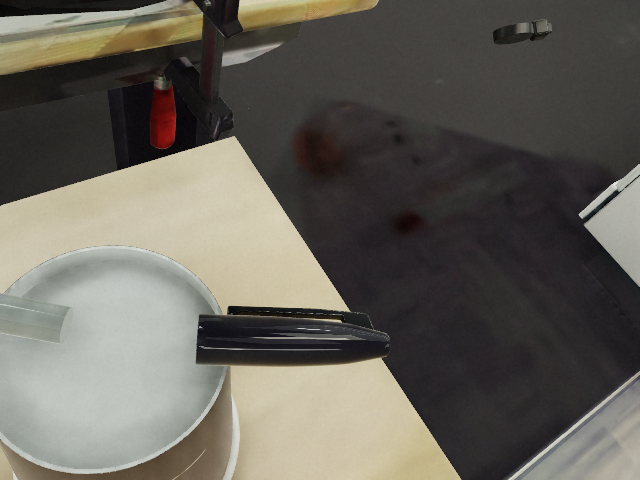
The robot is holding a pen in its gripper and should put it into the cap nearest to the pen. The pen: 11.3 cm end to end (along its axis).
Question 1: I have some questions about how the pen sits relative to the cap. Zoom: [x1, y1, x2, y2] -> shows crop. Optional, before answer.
[0, 110, 330, 440]
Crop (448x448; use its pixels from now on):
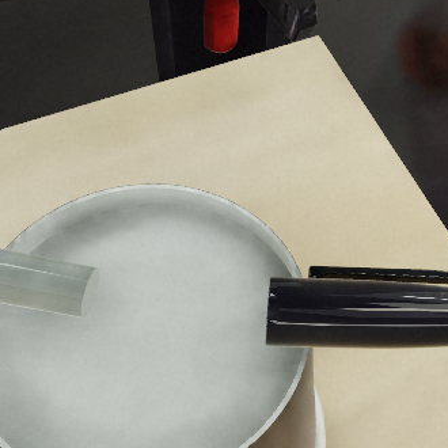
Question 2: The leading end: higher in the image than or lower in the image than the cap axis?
Higher
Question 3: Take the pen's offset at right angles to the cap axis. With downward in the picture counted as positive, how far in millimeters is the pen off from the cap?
-2.3 mm
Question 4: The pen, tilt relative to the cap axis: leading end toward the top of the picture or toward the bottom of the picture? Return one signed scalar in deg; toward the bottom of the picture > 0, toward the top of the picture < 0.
9
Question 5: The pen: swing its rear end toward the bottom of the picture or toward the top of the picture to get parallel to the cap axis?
Down
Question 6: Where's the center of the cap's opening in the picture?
(267, 311)
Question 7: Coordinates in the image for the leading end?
(90, 292)
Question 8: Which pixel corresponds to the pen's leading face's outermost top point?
(97, 267)
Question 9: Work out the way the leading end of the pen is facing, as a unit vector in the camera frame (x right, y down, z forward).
[0.96, 0.22, 0.18]
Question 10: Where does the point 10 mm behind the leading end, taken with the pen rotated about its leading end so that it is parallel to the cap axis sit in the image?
(28, 290)
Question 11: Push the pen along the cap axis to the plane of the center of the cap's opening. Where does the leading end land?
(268, 298)
